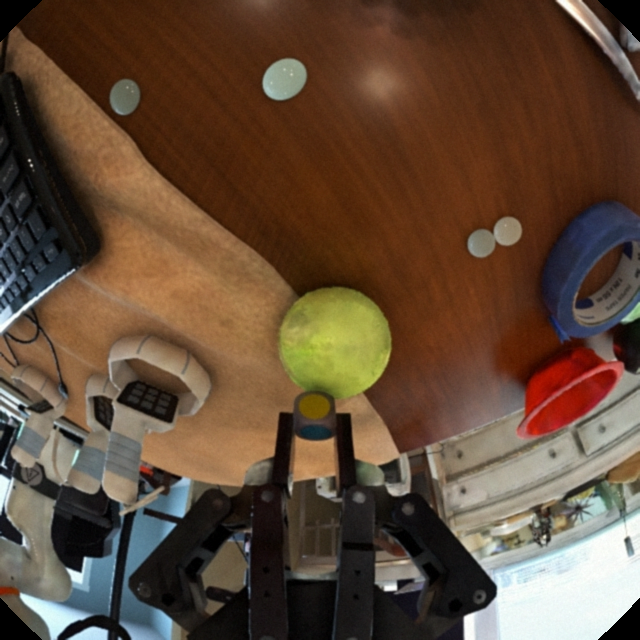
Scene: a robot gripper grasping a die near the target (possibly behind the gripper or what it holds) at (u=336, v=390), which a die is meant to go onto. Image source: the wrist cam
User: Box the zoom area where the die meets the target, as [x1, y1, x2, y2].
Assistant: [270, 350, 380, 460]
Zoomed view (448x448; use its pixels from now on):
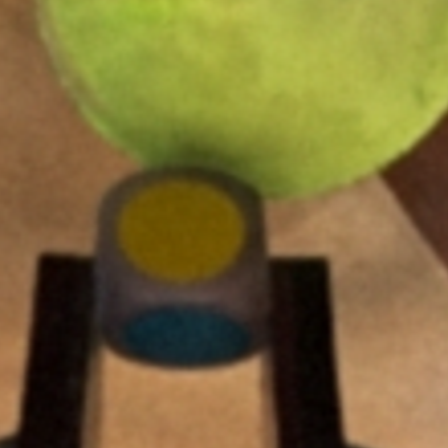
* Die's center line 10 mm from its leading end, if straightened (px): (181, 276)
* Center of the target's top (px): (270, 163)
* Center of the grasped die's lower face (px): (182, 206)
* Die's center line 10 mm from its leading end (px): (182, 273)
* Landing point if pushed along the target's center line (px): (183, 186)
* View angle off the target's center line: 57 deg
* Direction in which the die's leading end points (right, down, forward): [-0.01, -0.64, 0.77]
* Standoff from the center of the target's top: 3.0 mm
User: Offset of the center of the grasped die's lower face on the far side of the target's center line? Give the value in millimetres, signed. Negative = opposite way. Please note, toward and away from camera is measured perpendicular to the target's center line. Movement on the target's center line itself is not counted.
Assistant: 5.3
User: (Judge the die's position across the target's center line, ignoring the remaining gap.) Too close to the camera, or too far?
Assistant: Too far.
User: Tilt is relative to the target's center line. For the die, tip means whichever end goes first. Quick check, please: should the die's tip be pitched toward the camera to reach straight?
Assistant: Yes
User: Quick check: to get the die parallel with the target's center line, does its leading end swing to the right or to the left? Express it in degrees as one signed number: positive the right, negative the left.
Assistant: 0
